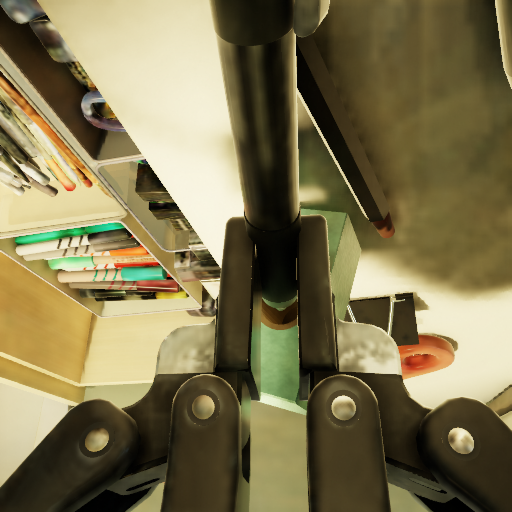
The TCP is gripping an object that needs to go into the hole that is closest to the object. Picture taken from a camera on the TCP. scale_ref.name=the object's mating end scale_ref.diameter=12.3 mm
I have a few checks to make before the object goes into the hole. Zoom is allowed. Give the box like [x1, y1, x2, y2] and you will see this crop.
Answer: [160, 180, 350, 370]
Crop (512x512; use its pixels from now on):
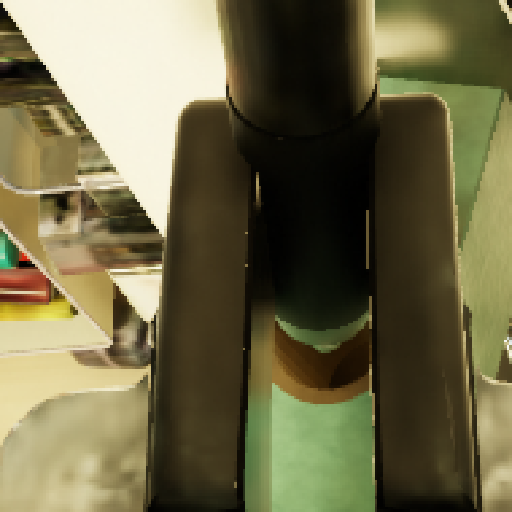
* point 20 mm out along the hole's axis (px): [267, 256]
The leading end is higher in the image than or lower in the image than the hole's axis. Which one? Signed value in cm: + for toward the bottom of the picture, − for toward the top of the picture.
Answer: 0.2
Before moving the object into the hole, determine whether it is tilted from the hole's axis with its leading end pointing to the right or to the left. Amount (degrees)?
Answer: left, 15°
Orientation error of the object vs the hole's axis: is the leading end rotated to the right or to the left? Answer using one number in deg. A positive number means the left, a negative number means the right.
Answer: 15
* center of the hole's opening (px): [330, 330]
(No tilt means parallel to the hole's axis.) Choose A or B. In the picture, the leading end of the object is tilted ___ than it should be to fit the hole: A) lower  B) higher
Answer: A
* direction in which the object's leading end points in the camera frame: [0.09, 0.56, 0.82]
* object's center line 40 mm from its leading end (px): [304, 108]
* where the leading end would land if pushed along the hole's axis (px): [333, 351]
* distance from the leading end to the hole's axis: 0.3 cm
